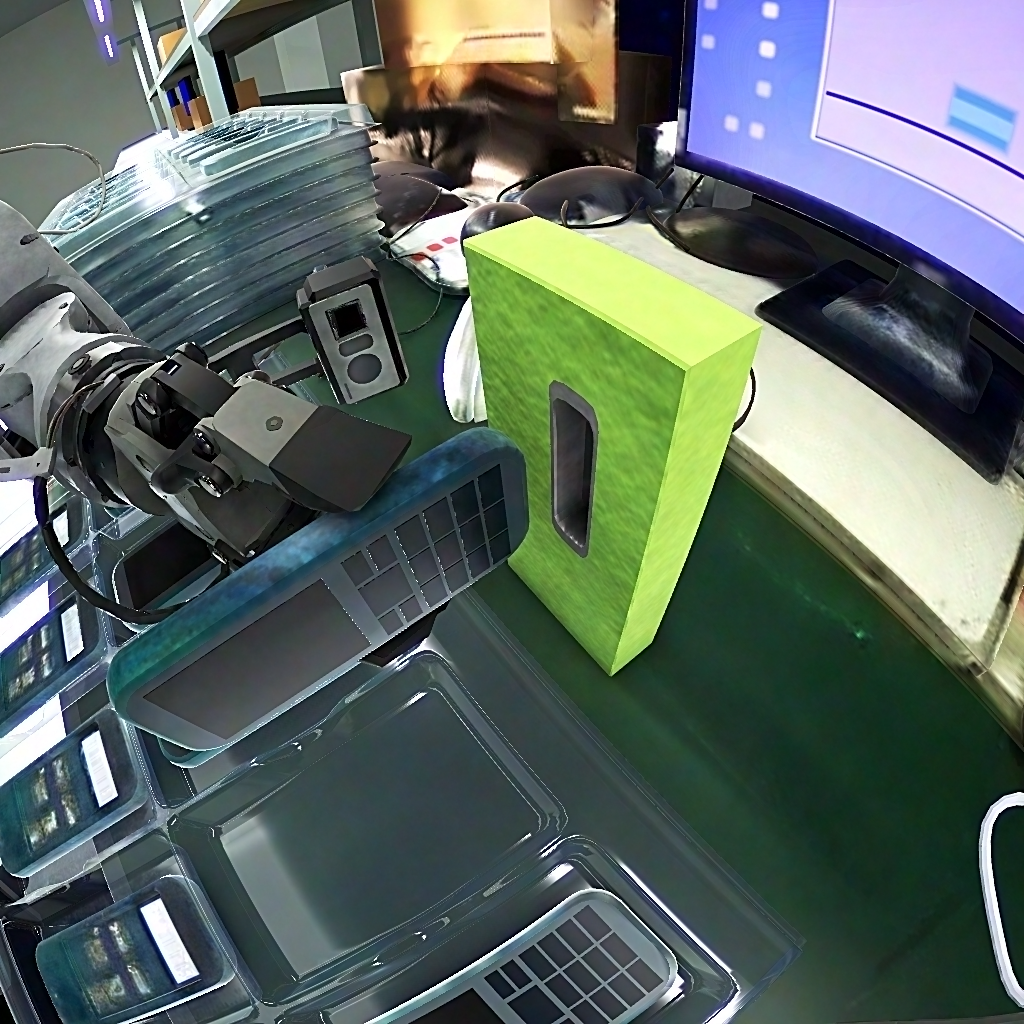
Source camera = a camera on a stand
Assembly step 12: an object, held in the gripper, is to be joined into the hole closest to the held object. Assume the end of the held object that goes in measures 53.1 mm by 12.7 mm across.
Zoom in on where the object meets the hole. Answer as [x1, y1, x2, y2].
[40, 240, 640, 840]
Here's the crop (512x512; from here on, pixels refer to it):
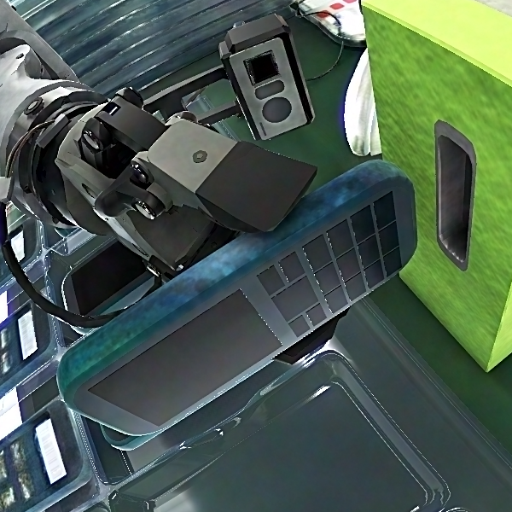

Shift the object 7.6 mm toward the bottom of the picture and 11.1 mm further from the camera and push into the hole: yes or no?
No. That move goes the wrong way. Shift the object 7.6 mm toward the bottom of the picture and 11.1 mm nearer to the camera. Then guide it straight in.
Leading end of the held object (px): x=408, y=207
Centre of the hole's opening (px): x=453, y=206
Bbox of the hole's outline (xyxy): [437, 129, 473, 266]
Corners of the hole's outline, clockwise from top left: x=437, y=129, x=473, y=156, x=465, y=266, x=438, y=241
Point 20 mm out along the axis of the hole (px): x=404, y=237
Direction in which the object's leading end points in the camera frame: [0.79, -0.52, 0.32]
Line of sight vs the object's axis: 69.1 deg
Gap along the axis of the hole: 9.3 mm
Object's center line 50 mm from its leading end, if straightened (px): x=283, y=286
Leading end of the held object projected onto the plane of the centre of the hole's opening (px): x=429, y=194
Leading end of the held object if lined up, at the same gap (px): x=431, y=220
